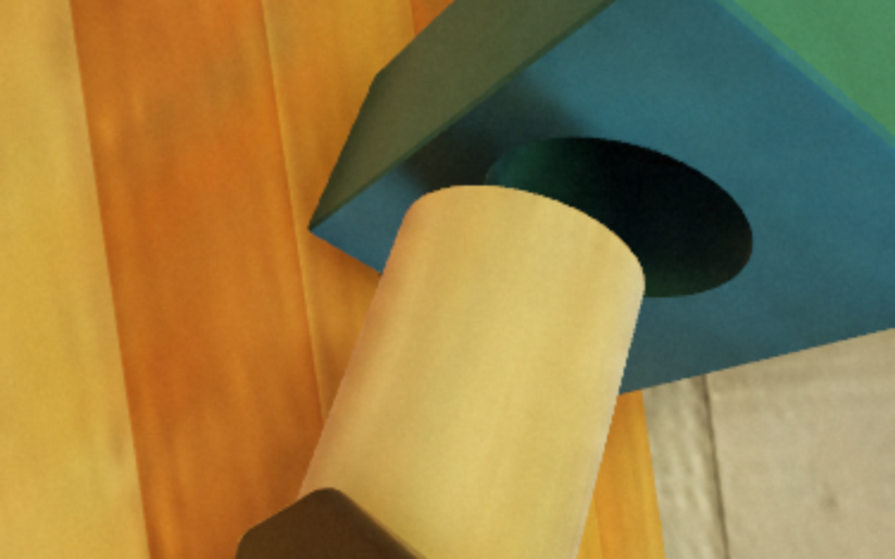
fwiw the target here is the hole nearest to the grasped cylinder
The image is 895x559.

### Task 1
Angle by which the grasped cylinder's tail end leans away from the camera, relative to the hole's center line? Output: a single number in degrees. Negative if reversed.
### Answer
1
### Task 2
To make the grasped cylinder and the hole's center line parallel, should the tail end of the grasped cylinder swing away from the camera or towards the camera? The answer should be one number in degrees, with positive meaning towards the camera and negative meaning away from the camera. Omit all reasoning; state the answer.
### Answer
1
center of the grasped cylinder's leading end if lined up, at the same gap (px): [594, 290]
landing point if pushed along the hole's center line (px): [544, 190]
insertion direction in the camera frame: [0.29, -0.86, 0.42]
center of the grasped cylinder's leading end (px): [523, 255]
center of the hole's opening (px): [613, 225]
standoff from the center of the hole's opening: 9.3 mm
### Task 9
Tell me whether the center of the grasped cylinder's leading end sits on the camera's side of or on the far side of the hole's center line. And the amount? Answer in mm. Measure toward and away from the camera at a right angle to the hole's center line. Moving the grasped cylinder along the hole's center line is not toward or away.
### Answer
camera's side, 3.0 mm
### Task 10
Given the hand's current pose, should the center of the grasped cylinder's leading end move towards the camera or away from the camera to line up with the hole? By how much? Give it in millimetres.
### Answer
away, 3.0 mm
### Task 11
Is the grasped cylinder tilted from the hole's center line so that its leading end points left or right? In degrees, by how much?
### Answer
left, 1°
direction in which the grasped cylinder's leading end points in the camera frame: [0.29, -0.87, 0.41]
